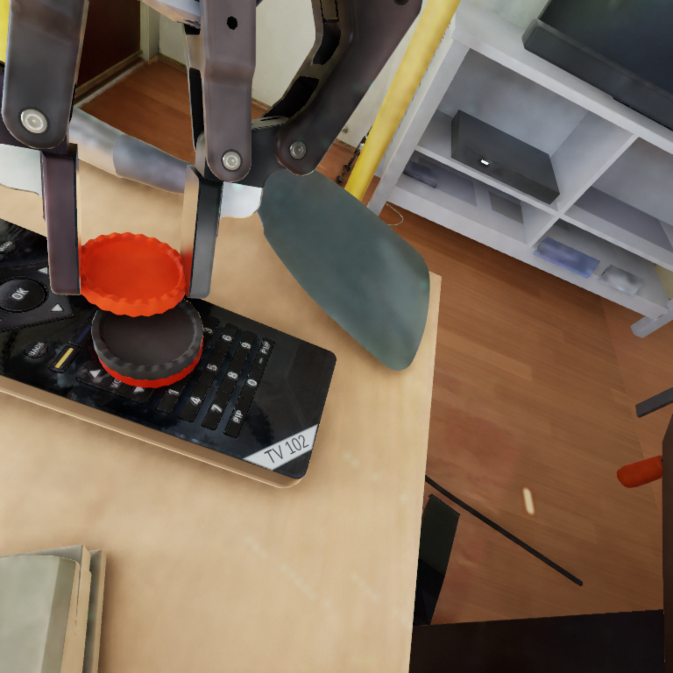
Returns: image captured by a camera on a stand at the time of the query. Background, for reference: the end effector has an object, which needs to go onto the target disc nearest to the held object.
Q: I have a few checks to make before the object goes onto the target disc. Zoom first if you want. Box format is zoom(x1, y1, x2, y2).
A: zoom(20, 160, 240, 380)
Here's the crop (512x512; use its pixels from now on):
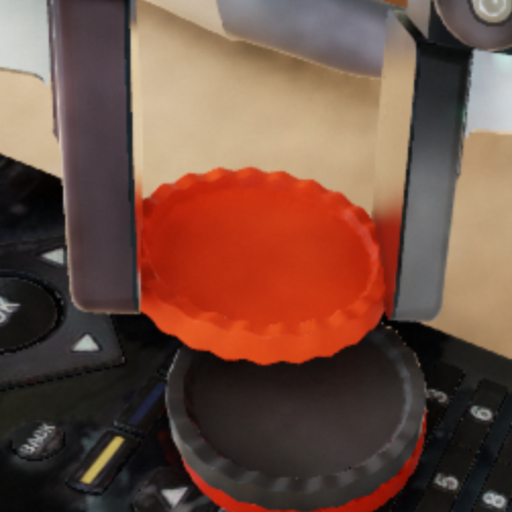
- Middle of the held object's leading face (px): (264, 278)
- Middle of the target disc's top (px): (302, 386)
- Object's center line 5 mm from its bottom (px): (266, 252)
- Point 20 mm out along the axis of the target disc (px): (302, 293)
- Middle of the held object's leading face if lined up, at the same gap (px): (302, 365)
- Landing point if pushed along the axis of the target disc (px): (265, 300)
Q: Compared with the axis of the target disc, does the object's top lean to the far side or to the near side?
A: Far side
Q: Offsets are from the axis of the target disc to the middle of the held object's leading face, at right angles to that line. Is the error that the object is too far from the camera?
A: Yes
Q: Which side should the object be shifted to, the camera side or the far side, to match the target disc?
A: The camera side, 15.1 mm.
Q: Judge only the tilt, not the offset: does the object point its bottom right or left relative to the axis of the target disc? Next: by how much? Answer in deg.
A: Left, 4°
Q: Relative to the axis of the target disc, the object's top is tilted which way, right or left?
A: Right
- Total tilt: 6°
